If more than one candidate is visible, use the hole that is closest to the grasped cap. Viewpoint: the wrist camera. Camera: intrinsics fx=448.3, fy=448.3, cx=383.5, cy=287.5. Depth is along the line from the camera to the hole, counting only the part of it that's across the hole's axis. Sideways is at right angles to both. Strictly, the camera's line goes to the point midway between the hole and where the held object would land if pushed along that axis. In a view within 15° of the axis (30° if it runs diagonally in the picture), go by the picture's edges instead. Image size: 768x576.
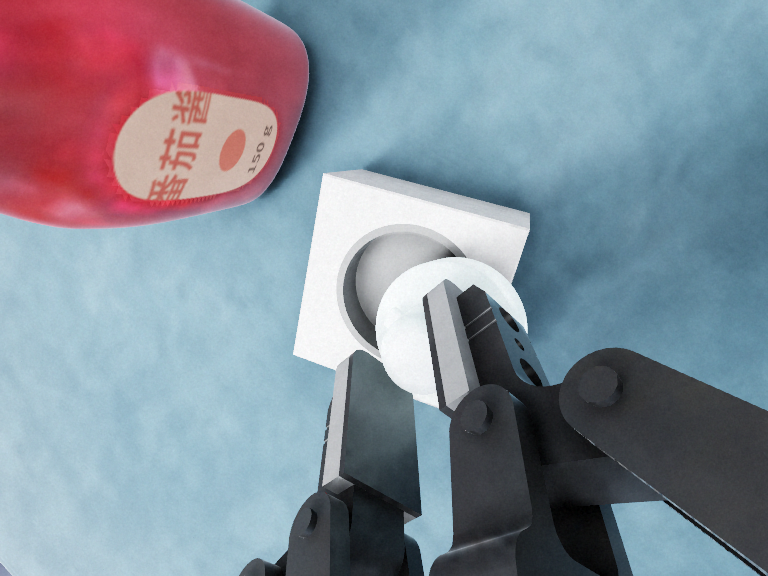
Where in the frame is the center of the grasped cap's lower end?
(456, 325)
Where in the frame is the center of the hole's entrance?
(405, 298)
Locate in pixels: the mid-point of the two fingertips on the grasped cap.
(418, 359)
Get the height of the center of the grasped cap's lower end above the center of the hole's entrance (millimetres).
5.9 mm
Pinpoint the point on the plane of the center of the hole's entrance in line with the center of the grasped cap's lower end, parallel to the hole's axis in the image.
(459, 318)
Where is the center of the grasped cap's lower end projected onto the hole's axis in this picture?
(400, 303)
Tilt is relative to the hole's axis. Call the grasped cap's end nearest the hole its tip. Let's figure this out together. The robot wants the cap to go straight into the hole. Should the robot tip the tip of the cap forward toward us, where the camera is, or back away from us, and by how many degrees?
Forward toward us, 3 degrees.
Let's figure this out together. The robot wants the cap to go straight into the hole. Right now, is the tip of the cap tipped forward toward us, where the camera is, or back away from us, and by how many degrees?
Back away from us, 3 degrees.
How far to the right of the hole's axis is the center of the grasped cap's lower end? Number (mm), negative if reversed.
18.3
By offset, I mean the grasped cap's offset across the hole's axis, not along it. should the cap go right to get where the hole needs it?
no
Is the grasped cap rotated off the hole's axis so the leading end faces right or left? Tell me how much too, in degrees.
right, 10°
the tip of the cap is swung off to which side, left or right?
right
